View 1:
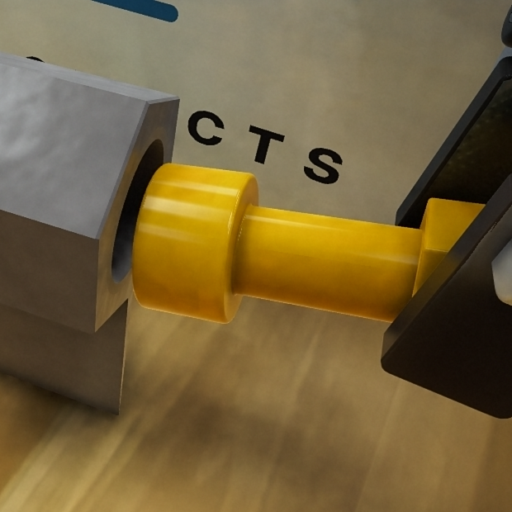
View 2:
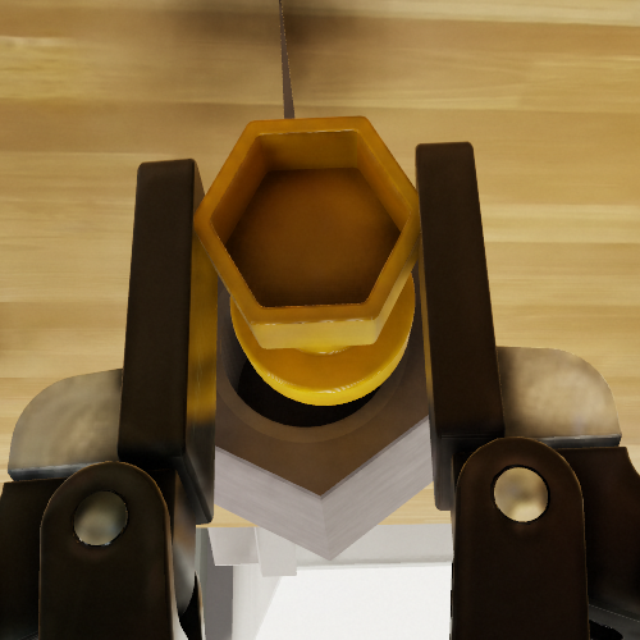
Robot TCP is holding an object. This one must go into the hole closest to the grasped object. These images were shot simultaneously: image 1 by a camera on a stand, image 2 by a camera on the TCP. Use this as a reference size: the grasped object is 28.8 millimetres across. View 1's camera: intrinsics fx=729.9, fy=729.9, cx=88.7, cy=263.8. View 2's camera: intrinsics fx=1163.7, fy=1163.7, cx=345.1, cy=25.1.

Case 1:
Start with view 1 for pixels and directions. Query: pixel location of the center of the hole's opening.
[138, 212]
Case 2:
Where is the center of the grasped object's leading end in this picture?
[155, 235]
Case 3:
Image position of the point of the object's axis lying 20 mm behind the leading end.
[256, 252]
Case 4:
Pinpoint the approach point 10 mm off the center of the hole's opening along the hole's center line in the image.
[186, 226]
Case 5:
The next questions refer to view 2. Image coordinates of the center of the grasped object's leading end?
[325, 316]
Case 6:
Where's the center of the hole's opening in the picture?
[307, 338]
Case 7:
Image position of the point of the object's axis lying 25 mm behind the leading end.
[320, 286]
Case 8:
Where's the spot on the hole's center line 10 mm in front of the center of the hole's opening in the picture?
[304, 317]
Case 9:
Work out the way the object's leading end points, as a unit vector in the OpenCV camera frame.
[0.01, 0.41, 0.91]
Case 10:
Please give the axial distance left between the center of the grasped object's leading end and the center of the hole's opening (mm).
5
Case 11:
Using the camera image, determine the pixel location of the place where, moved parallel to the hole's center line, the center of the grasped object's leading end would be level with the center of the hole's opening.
[326, 326]
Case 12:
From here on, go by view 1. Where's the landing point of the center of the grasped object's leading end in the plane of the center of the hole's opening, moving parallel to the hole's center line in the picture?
[132, 228]
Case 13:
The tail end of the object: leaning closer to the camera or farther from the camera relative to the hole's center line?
Closer
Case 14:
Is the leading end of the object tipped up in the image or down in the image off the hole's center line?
Down
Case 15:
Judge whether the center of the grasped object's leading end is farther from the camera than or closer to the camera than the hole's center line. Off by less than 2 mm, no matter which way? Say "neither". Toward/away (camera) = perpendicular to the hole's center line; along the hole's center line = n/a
neither
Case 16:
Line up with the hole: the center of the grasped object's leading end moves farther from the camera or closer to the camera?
Farther
